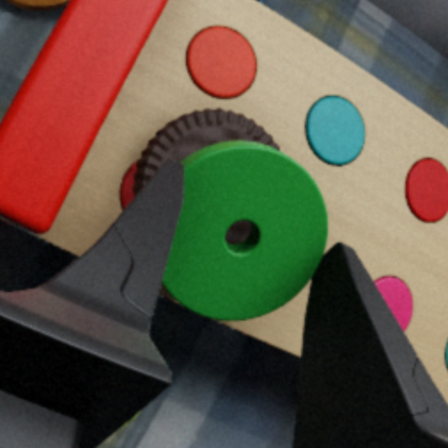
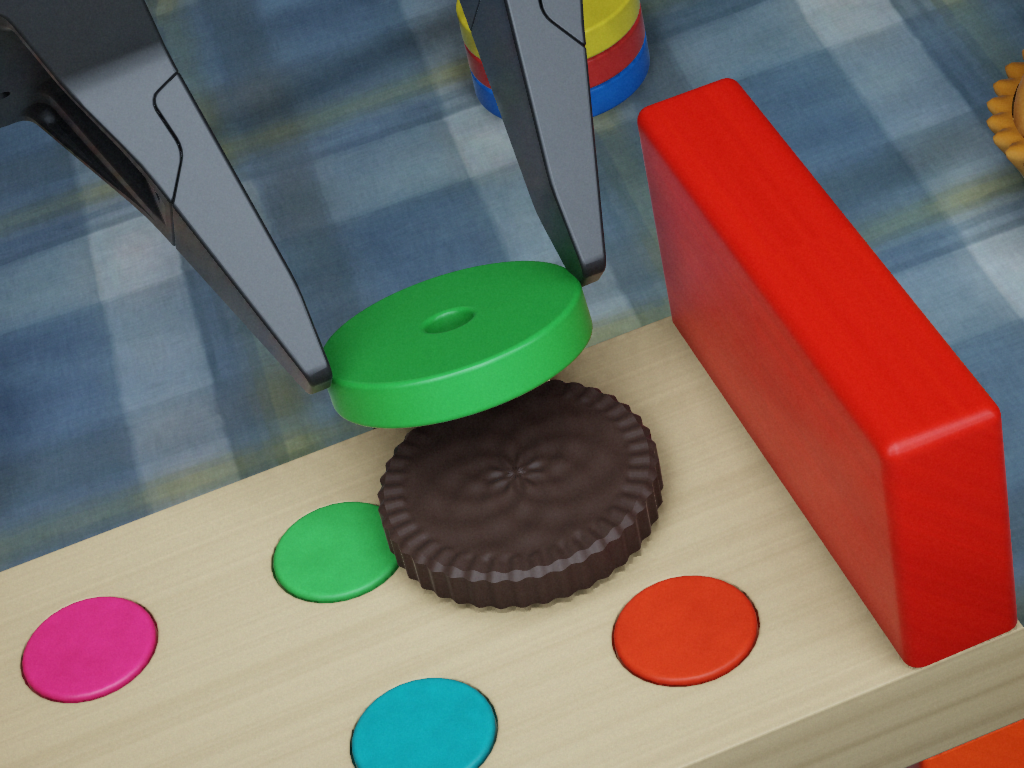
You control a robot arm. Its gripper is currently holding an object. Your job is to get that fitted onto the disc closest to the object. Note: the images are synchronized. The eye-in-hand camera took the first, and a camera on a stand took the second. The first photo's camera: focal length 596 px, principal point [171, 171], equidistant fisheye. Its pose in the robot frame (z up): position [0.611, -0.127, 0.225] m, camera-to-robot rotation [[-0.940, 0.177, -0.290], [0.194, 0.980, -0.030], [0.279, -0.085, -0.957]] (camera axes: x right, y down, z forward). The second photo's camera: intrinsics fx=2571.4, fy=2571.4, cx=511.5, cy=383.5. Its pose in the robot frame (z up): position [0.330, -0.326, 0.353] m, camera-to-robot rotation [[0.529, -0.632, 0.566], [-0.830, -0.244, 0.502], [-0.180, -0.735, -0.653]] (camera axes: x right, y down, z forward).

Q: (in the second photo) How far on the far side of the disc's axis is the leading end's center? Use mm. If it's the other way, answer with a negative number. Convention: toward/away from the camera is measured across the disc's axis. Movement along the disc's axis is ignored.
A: 9.5

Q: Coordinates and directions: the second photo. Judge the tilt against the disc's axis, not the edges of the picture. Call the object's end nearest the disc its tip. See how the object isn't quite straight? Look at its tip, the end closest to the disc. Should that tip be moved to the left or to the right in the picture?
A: Left

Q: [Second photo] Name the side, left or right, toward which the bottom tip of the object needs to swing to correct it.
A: left

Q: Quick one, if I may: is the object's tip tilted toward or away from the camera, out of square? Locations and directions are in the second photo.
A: Toward
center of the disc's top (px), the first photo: [220, 190]
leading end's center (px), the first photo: [234, 227]
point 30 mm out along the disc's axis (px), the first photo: [268, 183]
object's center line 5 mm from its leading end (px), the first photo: [239, 234]
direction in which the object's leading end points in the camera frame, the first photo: [-0.14, -0.21, 0.97]
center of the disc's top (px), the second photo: [514, 469]
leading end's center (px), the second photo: [462, 363]
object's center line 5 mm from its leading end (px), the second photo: [453, 335]
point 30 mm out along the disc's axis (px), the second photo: [479, 328]
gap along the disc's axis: 16.0 mm
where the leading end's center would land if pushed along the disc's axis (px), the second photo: [481, 436]
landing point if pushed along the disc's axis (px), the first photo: [212, 227]

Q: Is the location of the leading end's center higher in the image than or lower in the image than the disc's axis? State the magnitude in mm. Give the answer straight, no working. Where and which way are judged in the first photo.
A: lower, 9.7 mm

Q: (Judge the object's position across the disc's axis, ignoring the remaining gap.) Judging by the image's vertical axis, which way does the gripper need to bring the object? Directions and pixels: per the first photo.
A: Up

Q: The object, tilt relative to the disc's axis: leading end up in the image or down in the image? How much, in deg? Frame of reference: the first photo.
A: up, 16.3°

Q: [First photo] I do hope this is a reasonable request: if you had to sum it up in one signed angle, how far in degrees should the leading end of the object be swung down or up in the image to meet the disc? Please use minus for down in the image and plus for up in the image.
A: -16.3°
